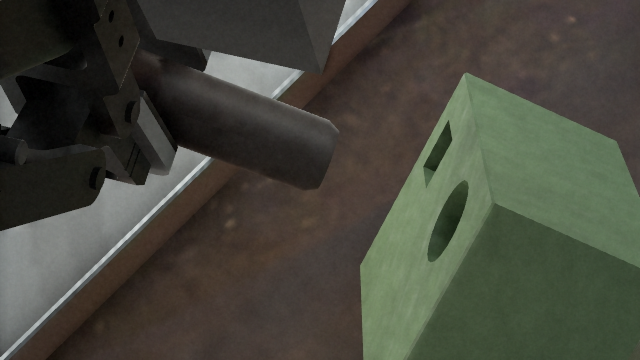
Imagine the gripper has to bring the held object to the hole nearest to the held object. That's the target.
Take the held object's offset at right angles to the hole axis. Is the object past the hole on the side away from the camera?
Yes
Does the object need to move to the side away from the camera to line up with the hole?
No
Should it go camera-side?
Yes.
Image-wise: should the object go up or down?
Down
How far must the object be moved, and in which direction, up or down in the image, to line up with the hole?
1.8 mm down
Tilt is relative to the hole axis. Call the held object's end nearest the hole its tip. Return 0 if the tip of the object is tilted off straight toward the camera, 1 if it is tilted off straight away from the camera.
0
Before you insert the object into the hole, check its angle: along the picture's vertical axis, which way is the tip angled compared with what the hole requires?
Up
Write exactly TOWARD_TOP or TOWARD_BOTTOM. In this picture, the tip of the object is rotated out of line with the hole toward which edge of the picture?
TOWARD_TOP
